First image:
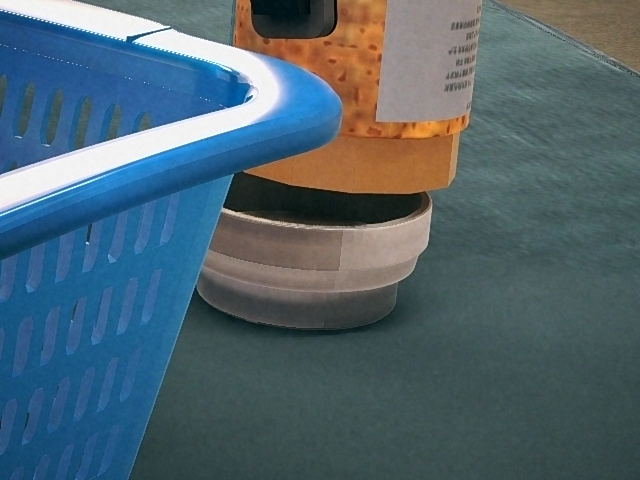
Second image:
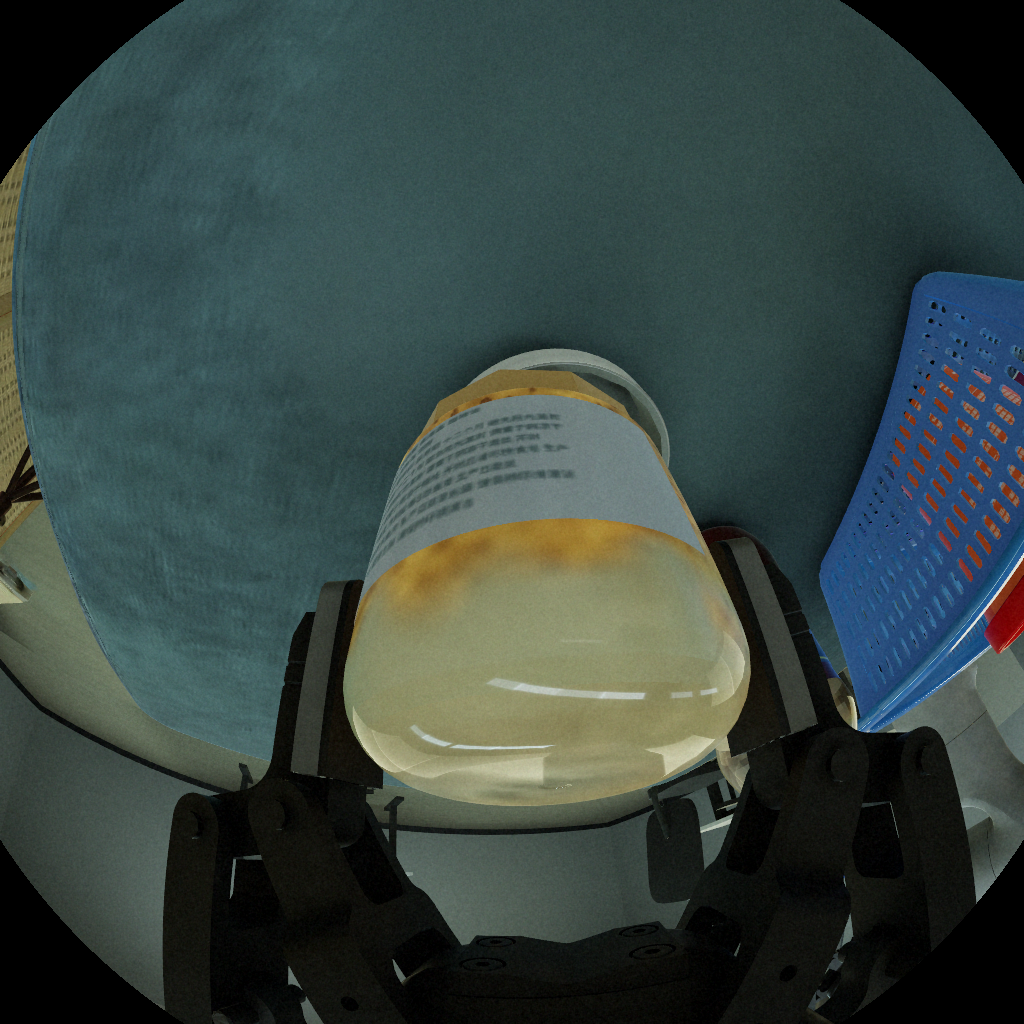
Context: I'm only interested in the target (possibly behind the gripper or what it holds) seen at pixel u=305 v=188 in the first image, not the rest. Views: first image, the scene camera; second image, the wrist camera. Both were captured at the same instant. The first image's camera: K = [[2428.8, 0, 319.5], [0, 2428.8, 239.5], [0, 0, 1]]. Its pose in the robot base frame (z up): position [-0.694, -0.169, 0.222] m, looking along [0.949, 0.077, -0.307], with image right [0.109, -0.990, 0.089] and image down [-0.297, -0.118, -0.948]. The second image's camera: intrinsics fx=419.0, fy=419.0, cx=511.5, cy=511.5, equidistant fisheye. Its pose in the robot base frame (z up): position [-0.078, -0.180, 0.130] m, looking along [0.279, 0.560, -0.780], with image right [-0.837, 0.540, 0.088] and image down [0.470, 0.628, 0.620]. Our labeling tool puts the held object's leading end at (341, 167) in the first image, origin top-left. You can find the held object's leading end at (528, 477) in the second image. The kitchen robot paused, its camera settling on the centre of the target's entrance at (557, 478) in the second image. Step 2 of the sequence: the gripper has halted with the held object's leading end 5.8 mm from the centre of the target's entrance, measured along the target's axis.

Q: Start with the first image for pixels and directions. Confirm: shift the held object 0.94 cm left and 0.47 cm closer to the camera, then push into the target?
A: No. Tilt the held object's tail end 4.3° closer to the camera, pivoting on its leading end. Then make that move, and guide it straight in.
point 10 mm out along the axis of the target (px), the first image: (308, 153)
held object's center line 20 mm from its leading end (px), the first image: (348, 95)
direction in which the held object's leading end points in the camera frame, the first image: [-0.09, 0.97, 0.23]
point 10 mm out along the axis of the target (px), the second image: (564, 498)
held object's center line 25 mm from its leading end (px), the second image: (534, 544)
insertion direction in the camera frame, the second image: [-0.09, -0.62, 0.78]
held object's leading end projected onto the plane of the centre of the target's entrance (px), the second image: (525, 465)
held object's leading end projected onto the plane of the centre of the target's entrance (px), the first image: (339, 187)
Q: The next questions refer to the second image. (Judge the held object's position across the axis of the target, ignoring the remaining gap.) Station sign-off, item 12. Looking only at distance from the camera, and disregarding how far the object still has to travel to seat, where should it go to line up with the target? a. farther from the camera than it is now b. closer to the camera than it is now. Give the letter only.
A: a
